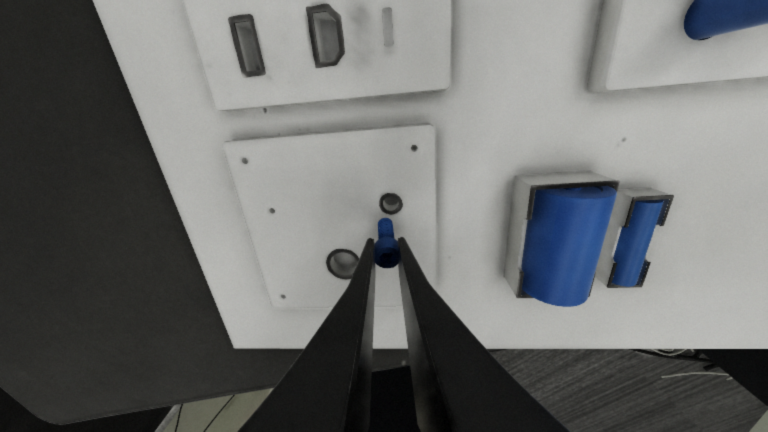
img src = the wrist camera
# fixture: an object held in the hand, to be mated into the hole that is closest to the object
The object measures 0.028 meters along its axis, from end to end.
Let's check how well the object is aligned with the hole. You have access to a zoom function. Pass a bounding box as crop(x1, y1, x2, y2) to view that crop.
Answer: crop(330, 170, 440, 280)
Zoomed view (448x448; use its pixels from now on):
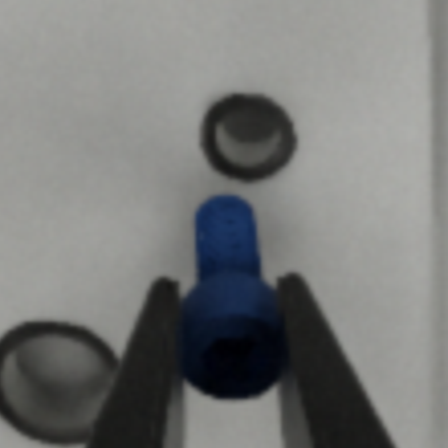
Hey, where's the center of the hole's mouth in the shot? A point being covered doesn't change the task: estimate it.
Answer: [247, 138]
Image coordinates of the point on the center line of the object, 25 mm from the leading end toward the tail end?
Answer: [228, 336]
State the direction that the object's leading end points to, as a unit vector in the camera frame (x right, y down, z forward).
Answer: [-0.01, -0.52, 0.85]
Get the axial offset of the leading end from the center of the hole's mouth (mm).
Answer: 4.7 mm
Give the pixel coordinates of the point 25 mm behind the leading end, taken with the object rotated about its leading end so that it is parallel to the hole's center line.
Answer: [209, 308]
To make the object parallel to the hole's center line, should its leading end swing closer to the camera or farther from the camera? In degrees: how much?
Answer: farther, 8°
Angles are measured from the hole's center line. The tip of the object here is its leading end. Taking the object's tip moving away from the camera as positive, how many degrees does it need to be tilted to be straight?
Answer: 8°
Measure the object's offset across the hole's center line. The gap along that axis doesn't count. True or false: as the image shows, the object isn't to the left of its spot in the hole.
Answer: False
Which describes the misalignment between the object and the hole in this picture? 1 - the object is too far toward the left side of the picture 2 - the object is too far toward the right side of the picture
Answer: 1
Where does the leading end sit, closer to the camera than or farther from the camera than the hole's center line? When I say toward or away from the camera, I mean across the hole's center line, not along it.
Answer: farther
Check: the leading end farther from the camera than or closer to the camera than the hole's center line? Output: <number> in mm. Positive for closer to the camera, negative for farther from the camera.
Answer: -10.0
